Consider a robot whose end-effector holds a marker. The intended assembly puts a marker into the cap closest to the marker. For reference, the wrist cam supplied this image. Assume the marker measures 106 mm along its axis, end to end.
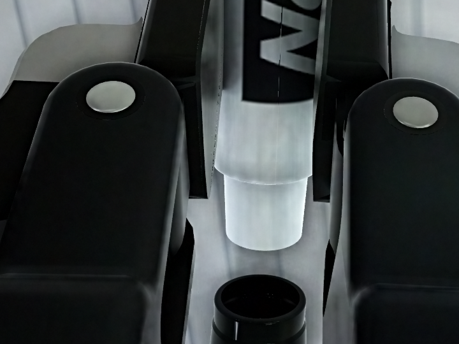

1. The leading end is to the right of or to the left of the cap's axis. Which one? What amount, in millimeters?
0 mm
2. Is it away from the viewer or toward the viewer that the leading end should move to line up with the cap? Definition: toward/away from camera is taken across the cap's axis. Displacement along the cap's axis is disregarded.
Away
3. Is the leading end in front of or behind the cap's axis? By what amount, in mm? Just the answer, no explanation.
2 mm in front
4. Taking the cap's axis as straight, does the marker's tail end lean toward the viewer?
Yes
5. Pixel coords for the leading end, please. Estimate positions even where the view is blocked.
x=264, y=231
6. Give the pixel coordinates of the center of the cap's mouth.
x=260, y=296
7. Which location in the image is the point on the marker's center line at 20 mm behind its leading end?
x=268, y=113
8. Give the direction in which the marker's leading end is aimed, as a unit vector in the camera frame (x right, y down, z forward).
[-0.06, 0.91, 0.40]
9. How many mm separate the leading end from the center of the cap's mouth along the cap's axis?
13 mm
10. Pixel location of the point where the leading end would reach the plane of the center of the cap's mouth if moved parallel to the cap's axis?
x=261, y=302
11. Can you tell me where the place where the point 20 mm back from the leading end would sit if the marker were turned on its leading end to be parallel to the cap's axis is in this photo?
x=269, y=111
